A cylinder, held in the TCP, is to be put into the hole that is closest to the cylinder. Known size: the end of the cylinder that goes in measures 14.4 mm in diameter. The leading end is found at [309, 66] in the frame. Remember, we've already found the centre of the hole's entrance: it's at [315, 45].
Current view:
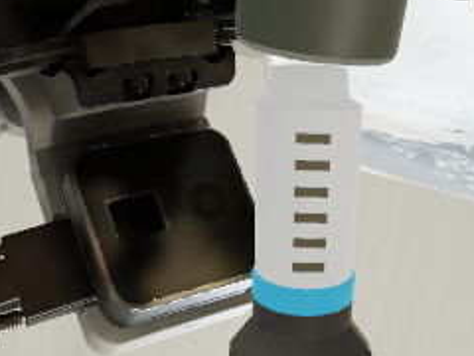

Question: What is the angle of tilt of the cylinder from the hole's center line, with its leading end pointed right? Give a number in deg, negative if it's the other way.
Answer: -5
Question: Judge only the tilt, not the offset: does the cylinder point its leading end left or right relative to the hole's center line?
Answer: Left
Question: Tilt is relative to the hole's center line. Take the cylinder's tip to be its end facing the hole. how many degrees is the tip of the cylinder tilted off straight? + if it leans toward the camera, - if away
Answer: -10°
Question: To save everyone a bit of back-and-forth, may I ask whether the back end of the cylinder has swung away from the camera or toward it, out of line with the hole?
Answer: Toward
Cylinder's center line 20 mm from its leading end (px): [306, 205]
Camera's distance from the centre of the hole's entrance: 8.3 cm
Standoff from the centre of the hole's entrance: 3 mm
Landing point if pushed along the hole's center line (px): [312, 44]
